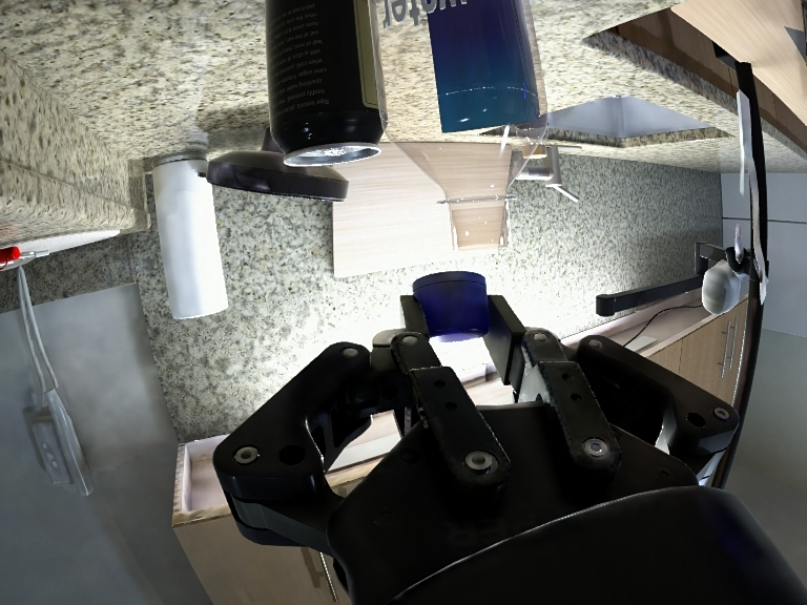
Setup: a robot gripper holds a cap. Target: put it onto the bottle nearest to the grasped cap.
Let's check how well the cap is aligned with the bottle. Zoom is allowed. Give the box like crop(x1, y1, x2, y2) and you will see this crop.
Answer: crop(400, 180, 610, 390)
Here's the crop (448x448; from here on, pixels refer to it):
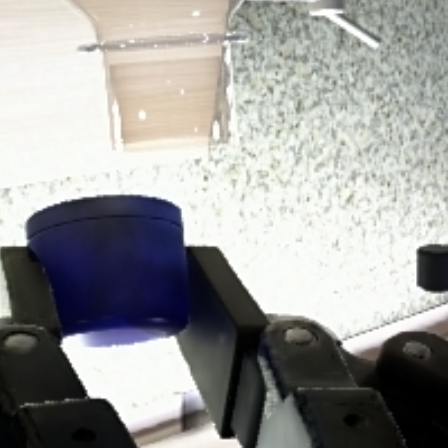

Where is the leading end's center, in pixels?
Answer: (103, 219)

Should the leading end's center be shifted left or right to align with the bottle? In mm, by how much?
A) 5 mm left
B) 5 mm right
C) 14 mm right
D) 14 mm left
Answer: C

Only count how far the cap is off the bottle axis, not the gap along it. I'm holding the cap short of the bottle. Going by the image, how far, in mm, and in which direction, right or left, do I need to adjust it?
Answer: 14 mm, right

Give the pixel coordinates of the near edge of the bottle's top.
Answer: (175, 150)

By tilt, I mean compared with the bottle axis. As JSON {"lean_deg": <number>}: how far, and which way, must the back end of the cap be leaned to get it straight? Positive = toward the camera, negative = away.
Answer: {"lean_deg": -26}

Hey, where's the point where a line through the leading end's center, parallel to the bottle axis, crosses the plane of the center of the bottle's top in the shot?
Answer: (97, 149)

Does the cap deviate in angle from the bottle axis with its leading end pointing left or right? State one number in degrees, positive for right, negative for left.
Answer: -1

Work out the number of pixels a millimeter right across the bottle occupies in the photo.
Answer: 5.2

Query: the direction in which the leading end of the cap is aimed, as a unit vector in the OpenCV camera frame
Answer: [-0.05, -0.97, 0.25]

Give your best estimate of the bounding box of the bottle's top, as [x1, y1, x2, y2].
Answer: [106, 136, 237, 151]

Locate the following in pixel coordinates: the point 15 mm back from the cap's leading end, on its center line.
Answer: (109, 294)

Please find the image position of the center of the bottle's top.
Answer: (171, 143)
